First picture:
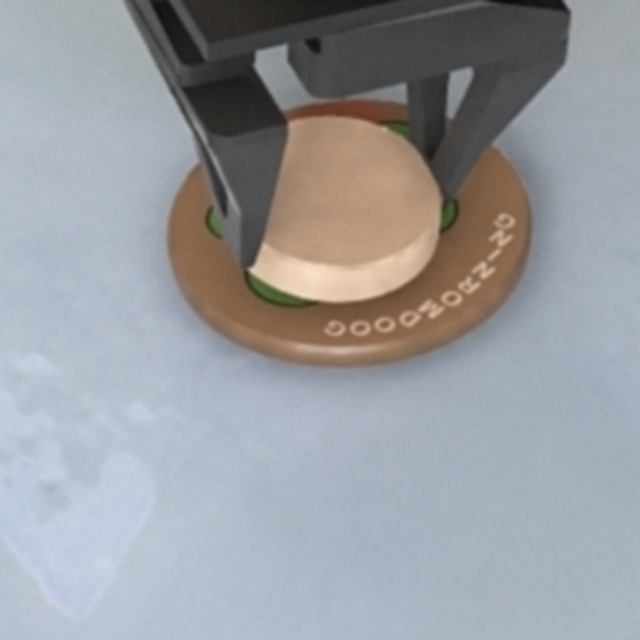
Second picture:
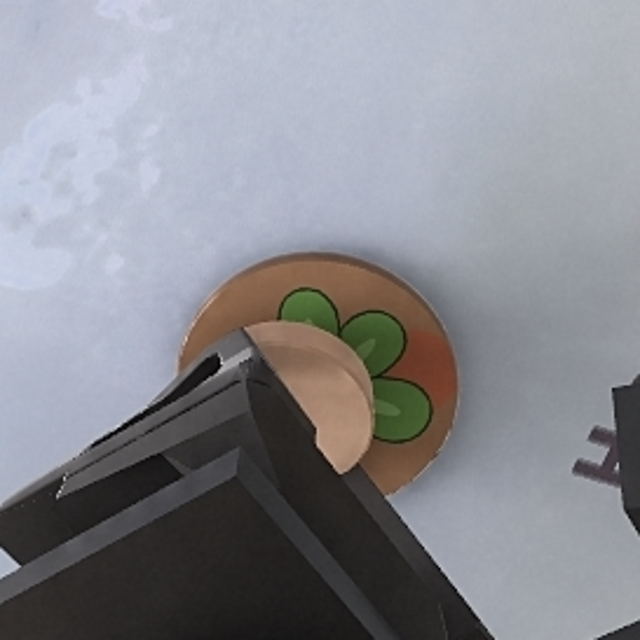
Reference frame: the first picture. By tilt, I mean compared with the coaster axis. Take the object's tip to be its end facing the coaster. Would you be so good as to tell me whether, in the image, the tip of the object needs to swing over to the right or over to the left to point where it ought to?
It needs to swing 6° over to the right.
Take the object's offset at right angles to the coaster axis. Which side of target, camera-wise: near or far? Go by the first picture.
Near.
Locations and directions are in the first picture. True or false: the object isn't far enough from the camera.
True
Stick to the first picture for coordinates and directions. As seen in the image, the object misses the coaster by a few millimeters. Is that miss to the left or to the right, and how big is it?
To the left, 5.0 mm
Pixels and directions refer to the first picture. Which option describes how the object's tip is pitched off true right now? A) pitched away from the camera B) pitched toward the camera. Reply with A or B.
A
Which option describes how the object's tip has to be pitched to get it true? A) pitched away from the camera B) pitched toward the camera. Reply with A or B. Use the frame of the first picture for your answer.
B
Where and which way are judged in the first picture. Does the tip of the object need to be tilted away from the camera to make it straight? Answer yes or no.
no
